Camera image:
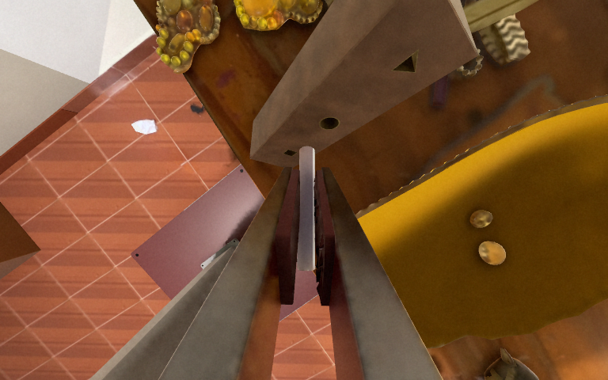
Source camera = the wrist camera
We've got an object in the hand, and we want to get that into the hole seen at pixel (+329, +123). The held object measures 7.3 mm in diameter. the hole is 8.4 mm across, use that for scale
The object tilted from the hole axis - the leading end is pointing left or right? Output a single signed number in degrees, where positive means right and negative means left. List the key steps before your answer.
Leading end at [307, 149]
50 mm back along its center line: [306, 260]
If it were straight, that would be at [306, 260]
The difference has a component of 0.5 px left
At about 2.46 px/mm, that's 0.5 / 2.46 = 0.2 mm
Its back end leans asin(0.2 / 50) = 0° that way
Answer: 0
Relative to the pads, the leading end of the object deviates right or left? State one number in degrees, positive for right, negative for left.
0
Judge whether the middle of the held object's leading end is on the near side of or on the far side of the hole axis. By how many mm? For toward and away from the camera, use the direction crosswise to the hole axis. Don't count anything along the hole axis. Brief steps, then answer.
Leading end at [307, 149], hole at [329, 123]
Gap along the axis ≈ 8.4 mm
Pushed straight in, it lands at [307, 134]
Its miss has a component of 9.5 px to the far side
Scale that way ≈ 1.26 px/mm
Offset = 9.5 / 1.26 = 7.5 mm
Answer: Far side, 7.5 mm
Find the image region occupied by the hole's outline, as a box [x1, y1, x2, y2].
[320, 117, 338, 129]
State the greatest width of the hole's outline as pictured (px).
19 px
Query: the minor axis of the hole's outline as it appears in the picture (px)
11 px
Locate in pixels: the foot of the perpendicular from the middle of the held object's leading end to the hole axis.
[329, 140]
